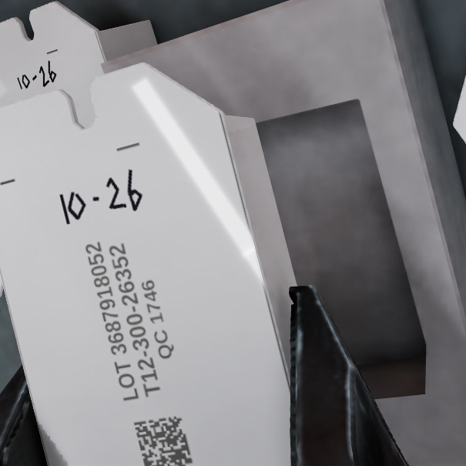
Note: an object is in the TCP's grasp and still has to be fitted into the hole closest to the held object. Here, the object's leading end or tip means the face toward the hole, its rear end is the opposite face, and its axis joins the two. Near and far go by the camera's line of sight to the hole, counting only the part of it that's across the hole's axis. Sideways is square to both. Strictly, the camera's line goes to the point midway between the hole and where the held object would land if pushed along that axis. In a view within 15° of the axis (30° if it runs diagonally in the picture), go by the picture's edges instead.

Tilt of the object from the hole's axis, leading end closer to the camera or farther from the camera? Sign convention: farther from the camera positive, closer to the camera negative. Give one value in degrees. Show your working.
Leading end at (193, 313)
20 mm back along its center line: (158, 347)
If it were straight, that would be at (135, 375)
The difference has a component of 30.5 px closer to the camera
At about 4.63 px/mm, that's 30.5 / 4.63 = 6.6 mm
Its rear end leans asin(6.6 / 20) = 19° that way, so its leading end points farther from the camera
Answer: 19

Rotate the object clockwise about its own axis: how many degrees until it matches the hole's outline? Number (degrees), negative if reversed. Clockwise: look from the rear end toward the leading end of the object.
1

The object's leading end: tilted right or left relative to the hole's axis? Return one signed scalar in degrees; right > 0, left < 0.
0
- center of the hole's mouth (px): (301, 269)
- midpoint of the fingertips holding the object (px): (168, 314)
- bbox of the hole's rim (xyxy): [169, 98, 442, 405]
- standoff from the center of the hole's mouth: 31.8 mm
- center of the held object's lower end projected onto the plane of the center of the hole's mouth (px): (257, 243)
